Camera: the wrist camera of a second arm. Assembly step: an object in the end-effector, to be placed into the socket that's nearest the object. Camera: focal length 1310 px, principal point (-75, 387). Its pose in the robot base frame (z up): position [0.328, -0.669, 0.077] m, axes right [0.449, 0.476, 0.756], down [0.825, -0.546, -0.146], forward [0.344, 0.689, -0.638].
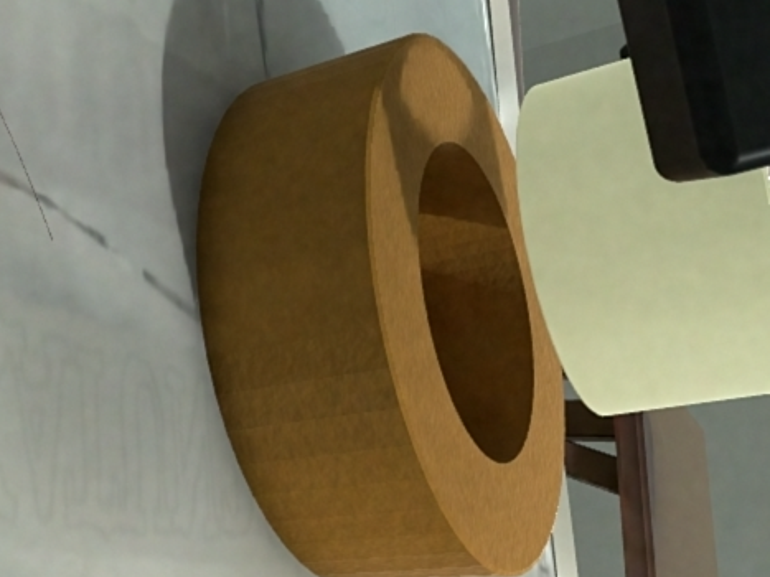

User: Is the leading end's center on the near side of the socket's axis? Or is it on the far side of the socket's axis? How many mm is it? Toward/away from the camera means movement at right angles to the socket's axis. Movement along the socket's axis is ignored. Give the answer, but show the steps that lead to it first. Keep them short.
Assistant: Leading end at (573, 250), socket at (480, 301)
Gap along the axis ≈ 24.8 mm
Pushed straight in, it lands at (473, 269)
Its miss has a component of 1.2 px to the near side
Scale that way ≈ 1.16 px/mm
Offset = 1.2 / 1.16 = 1.0 mm
=> 1.0 mm to the near side
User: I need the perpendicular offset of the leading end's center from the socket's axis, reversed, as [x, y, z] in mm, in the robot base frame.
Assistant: [8.2, -2.9, 0.0]
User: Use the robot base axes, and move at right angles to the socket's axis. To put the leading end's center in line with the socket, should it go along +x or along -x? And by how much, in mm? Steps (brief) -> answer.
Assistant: Move toward the bottom of the picture ≈ 8.6 mm, along [0.89, -0.45, 0.00]
Move to the far side ≈ 1.1 mm, along [0.45, 0.89, 0.00]
x: 8.6 × 0.89 + 1.1 × 0.45 = 8.1 mm
=> 8.1 mm +x
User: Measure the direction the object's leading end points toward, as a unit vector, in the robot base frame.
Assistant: [0.01, 0.00, -1.00]
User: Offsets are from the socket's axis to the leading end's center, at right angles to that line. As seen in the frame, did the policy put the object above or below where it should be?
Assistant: Above
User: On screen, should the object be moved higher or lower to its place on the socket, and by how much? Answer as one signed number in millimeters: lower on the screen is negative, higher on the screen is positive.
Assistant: -8.6 mm
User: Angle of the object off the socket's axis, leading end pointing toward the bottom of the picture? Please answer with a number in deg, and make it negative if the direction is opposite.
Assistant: 1
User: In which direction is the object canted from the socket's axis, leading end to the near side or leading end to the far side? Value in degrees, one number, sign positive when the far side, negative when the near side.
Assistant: 0
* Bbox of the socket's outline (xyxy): [418, 142, 534, 463]
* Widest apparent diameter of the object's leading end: 336 px
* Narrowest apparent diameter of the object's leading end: 85 px
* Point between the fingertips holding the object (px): (643, 78)
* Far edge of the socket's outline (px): (525, 291)
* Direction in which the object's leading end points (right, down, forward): [-0.75, 0.16, 0.64]
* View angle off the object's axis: 77°
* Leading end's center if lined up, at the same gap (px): (580, 283)
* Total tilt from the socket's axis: 1°
